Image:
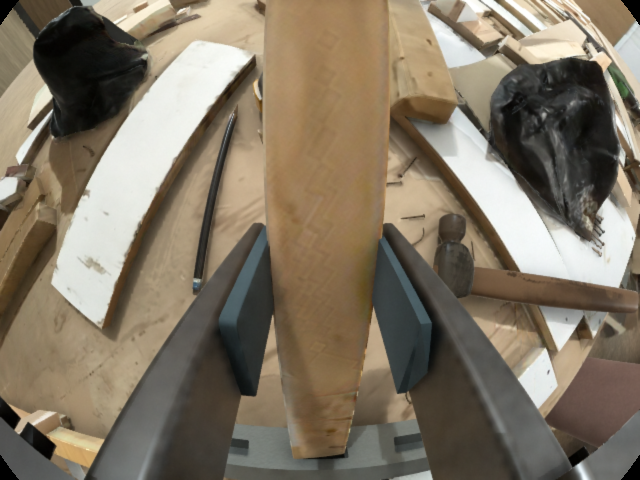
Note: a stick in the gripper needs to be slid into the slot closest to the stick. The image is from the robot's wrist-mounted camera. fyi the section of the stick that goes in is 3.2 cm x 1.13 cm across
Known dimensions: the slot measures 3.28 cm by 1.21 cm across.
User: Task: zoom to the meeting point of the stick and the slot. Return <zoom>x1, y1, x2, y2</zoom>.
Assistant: <zoom>270, 330, 420, 480</zoom>
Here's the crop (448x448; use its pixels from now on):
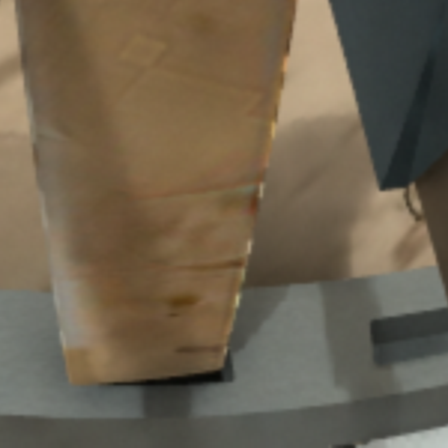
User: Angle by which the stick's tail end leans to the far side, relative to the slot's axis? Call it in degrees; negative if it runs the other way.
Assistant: 1
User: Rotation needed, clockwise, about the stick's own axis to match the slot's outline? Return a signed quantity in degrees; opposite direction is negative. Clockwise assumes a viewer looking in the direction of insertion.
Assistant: 6
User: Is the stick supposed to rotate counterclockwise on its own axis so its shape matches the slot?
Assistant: No
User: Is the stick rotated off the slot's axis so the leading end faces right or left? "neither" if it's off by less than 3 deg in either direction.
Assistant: neither
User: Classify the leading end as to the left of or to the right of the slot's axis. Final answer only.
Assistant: Left
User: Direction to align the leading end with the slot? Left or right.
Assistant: Right
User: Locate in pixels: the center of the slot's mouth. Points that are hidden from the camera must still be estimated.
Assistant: (155, 361)
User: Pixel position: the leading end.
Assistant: (143, 357)
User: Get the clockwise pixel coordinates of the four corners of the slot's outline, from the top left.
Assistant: (78, 337), (229, 334), (234, 382), (77, 385)
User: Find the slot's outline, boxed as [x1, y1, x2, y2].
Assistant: [77, 334, 234, 385]
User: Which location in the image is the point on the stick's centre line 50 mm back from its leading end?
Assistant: (145, 253)
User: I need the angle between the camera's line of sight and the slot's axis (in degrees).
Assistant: 20 deg
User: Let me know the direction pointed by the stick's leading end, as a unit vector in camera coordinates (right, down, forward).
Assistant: [-0.01, 0.92, 0.40]
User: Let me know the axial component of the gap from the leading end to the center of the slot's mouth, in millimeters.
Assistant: 1.4 mm
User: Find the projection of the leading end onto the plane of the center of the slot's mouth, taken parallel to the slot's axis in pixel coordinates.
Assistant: (143, 359)
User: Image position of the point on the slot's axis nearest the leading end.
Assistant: (155, 359)
